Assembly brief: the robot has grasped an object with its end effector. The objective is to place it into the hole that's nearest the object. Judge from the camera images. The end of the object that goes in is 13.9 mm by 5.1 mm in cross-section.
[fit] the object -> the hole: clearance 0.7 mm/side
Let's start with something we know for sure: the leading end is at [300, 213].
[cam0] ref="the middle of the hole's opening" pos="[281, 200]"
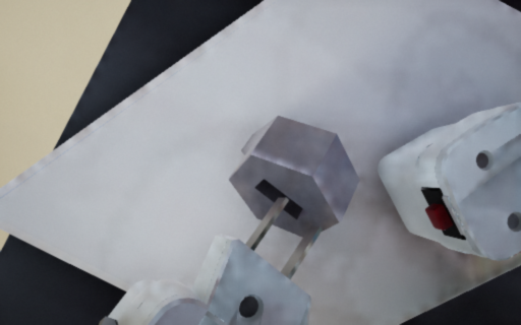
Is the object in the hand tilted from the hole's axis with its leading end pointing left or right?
right
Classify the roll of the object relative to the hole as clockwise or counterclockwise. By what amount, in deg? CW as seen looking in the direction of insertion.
clockwise, 10 degrees
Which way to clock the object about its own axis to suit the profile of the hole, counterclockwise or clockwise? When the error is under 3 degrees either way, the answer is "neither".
counterclockwise
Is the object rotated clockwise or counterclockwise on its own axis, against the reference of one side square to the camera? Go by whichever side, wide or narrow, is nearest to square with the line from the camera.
clockwise
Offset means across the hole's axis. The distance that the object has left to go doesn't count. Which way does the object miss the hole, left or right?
right
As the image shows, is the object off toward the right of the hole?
Yes
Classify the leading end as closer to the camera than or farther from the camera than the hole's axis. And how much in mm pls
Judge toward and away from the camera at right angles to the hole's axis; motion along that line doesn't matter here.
closer, 1.5 mm
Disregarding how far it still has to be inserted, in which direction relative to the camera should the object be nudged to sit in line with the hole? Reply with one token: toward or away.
away
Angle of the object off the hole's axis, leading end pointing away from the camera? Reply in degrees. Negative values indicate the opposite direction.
-17
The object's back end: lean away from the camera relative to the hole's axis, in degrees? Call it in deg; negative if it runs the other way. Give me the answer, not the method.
17
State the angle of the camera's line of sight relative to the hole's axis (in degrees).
58 degrees
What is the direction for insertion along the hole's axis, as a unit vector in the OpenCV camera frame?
[0.46, -0.68, 0.57]
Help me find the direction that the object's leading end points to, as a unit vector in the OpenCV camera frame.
[0.57, -0.76, 0.30]
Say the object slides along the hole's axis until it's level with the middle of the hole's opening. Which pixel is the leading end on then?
[302, 209]
